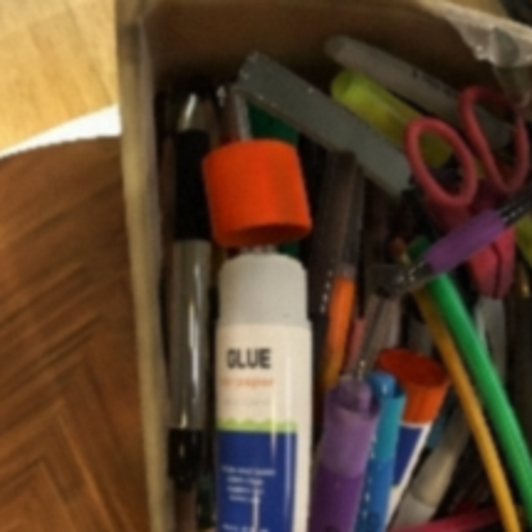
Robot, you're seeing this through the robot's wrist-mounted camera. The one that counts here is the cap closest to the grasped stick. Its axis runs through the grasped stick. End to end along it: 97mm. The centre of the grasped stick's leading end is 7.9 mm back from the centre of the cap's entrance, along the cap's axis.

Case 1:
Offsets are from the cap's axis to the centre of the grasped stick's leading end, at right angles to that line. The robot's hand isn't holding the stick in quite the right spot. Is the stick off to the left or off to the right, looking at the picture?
It's off to the left.

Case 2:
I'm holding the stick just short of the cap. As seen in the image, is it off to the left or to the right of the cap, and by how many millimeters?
To the left, 2 mm

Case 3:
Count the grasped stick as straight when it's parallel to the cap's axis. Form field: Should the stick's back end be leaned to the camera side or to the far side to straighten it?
The back end should be leaned 5° to the far side.

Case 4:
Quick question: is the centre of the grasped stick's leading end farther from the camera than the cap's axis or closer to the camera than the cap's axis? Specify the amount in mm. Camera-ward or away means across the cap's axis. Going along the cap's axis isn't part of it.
Unclear from this view: somewhere between 11 mm closer and 2 mm farther. I'd look again from closer, or from another side.

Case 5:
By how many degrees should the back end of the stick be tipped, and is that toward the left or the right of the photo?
6°, toward the right.

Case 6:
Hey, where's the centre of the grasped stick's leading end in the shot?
(261, 263)

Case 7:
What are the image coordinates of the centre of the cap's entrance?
(263, 236)

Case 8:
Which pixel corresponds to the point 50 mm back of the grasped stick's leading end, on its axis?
(266, 436)

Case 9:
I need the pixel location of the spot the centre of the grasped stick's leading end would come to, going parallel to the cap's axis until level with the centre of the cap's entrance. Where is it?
(256, 237)

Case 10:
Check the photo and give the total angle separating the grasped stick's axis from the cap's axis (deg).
8 deg
